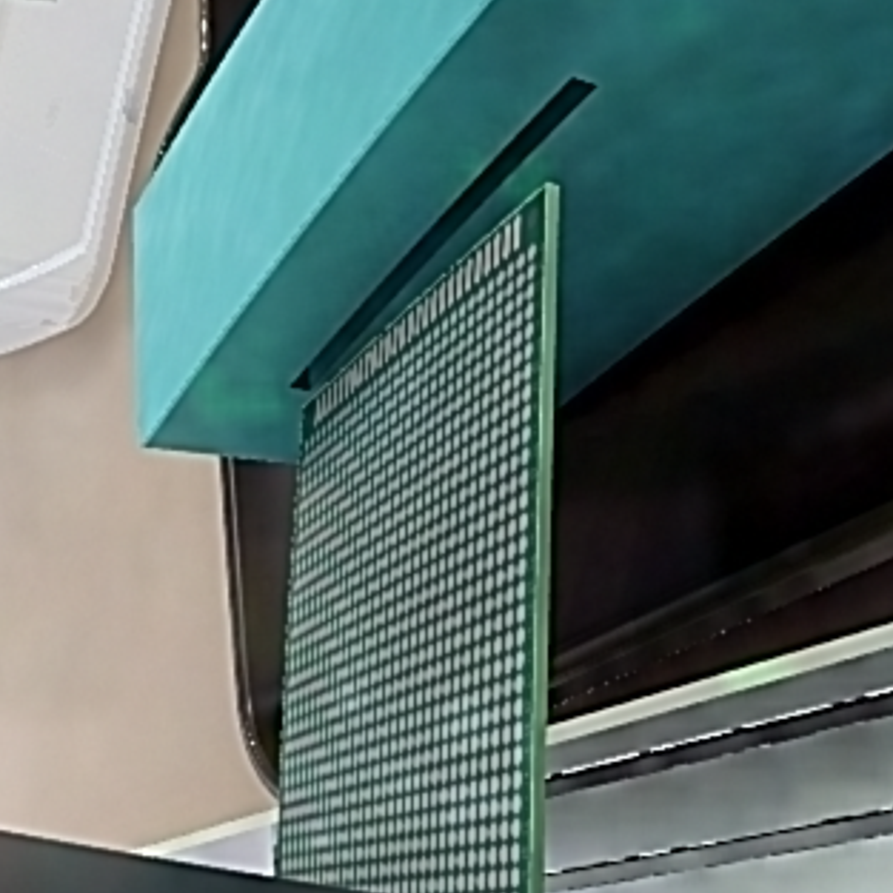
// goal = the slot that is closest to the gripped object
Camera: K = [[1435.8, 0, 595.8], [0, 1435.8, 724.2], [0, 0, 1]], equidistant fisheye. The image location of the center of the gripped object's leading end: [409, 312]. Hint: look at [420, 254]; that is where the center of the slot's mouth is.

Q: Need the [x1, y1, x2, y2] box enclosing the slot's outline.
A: [288, 77, 598, 390]
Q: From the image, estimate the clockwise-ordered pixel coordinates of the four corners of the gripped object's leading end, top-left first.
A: [303, 406], [547, 181], [559, 185], [312, 407]
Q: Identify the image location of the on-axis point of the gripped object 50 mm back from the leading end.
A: [390, 663]
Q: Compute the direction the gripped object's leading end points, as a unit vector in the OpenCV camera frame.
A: [0.01, -0.99, 0.17]
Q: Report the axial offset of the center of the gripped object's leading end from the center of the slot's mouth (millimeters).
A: 9.0 mm
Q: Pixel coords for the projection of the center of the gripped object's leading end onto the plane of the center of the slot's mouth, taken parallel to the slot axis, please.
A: [402, 258]
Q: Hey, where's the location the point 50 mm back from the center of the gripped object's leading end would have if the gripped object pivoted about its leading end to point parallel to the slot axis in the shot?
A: [453, 652]
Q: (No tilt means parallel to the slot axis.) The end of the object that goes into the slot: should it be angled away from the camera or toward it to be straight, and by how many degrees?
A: Away from the camera, 4°
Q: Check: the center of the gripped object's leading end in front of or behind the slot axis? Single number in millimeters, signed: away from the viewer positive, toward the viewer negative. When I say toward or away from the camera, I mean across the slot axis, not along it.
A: 0.5
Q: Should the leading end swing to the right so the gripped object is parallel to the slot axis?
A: no
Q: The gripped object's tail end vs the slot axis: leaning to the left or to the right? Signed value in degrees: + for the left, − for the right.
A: 9
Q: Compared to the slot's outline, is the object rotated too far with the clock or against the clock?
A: against
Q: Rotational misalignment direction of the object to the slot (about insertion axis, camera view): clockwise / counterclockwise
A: counterclockwise
